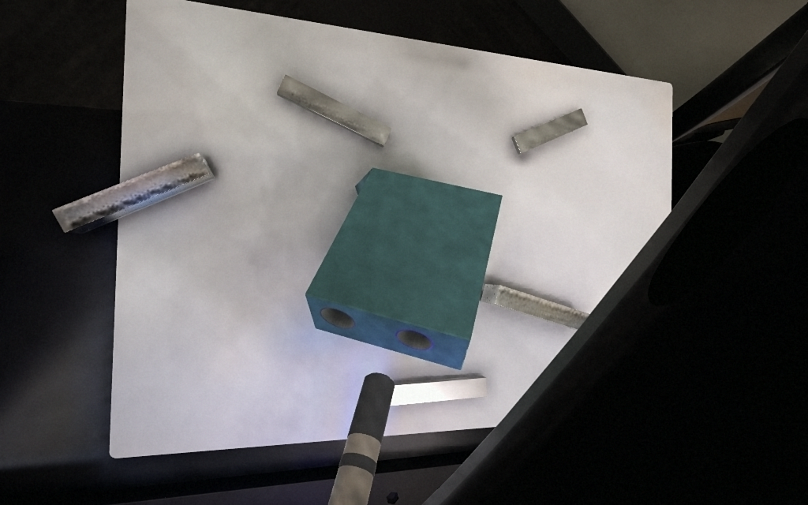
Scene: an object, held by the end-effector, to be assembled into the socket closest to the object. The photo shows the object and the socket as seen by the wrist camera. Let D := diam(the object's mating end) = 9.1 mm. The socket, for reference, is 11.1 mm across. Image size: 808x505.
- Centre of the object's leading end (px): (380, 380)
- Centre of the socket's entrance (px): (414, 340)
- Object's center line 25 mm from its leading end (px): (357, 468)
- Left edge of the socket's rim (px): (397, 334)
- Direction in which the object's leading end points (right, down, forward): [0.19, -0.65, 0.73]
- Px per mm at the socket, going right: 3.3
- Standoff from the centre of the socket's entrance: 15 mm
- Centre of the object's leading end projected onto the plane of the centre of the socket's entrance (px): (395, 336)
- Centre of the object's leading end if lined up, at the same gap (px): (400, 384)
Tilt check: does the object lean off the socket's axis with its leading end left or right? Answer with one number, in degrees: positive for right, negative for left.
-4
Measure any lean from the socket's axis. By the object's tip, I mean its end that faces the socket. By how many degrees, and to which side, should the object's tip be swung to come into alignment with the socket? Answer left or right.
4 degrees, right
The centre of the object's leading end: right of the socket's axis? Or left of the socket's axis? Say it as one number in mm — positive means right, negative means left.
-6
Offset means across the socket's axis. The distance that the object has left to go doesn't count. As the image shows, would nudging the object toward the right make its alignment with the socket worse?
No
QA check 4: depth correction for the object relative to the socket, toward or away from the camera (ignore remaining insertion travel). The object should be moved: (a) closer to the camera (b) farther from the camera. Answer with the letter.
a
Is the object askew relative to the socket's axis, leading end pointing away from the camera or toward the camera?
Away
